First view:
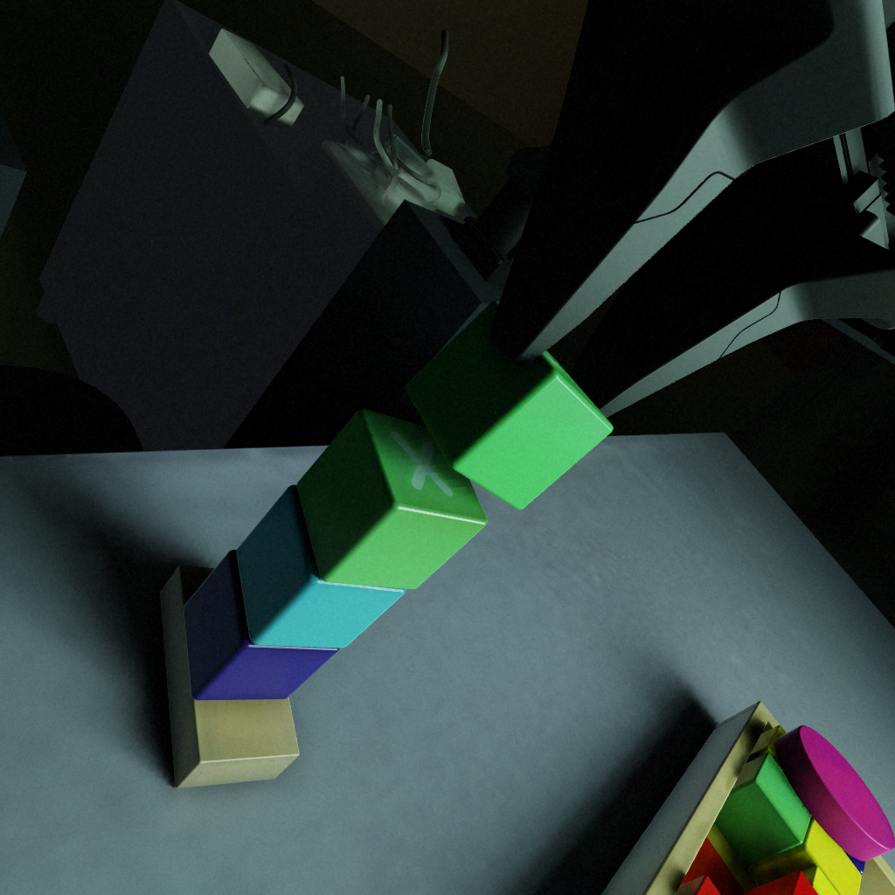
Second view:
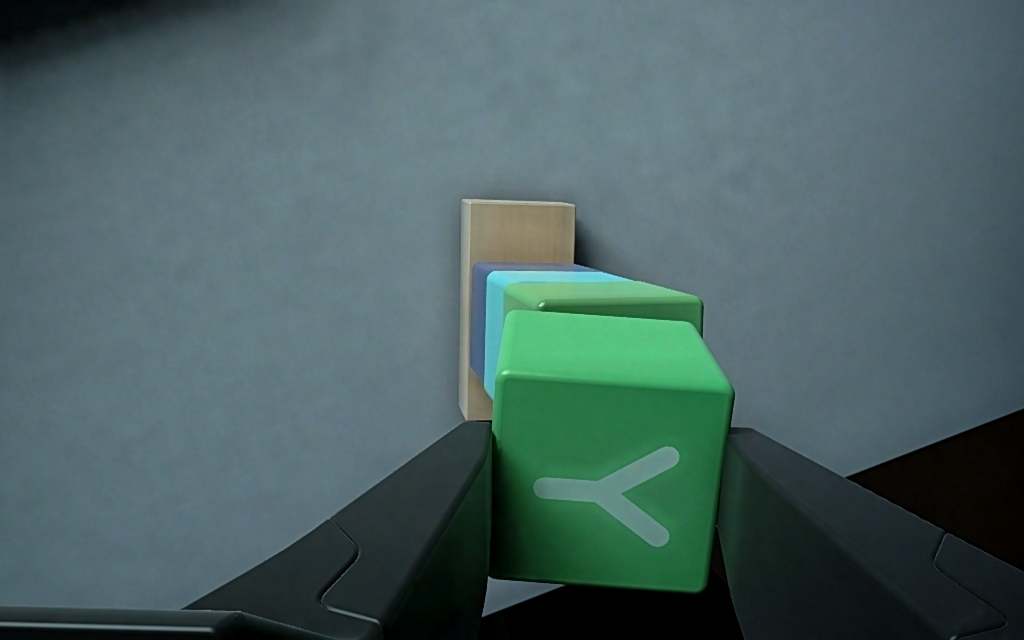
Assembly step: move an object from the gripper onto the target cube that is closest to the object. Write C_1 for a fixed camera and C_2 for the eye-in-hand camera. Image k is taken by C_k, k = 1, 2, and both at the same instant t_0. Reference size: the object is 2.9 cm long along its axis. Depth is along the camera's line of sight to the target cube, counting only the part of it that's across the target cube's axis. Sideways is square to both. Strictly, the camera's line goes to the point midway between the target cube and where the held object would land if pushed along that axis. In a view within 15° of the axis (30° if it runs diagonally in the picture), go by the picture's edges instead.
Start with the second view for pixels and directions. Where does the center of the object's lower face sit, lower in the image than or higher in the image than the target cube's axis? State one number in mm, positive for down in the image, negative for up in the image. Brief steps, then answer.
Leading end at (592, 402), target cube at (621, 385)
Gap along the axis ≈ 6.0 mm
Pushed straight on, it lands at (581, 394)
Its miss has a component of 7.2 px down in the image
Scale that way ≈ 5.9 px/mm
Offset = 7.2 / 5.9 = 1.2 mm
So: 1.2
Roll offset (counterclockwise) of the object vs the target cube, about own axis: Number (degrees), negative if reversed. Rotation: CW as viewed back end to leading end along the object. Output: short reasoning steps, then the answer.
Across its leading end, its midline runs from (500, 396) to (684, 409)
Matched to the target cube, that would run from (500, 400) to (685, 404)
So it's rolled about 3° clockwise
So: -3
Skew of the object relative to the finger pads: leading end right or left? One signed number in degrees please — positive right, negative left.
0
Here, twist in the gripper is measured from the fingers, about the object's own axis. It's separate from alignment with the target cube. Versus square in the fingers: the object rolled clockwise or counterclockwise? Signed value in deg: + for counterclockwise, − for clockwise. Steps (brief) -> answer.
Across its leading end, its midline runs from (500, 396) to (684, 409)
Square in the fingers, that would run from (500, 400) to (685, 404)
So it's rolled about 3° clockwise
So: -3
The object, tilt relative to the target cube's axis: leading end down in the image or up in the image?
Up
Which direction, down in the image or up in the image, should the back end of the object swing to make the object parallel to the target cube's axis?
Up
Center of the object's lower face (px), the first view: (461, 450)
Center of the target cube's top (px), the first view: (425, 464)
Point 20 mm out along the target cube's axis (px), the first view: (481, 407)
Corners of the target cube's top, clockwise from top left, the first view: (358, 404), (450, 431), (492, 524), (395, 506)
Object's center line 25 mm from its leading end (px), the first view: (541, 376)
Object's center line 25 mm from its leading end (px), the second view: (603, 472)
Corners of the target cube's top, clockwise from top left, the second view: (536, 299), (707, 295), (701, 464), (535, 475)
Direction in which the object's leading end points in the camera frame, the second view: [0.04, -0.27, 0.96]
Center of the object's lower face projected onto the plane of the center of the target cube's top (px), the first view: (445, 466)
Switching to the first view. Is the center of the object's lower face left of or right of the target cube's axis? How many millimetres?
Right, 3.5 mm
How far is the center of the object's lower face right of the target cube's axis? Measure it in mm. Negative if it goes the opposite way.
3.5
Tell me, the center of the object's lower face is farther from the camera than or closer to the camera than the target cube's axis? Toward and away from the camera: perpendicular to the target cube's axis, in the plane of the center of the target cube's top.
Farther
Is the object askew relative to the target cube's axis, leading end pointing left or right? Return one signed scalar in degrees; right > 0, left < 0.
-3
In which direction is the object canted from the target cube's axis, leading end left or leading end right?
Left
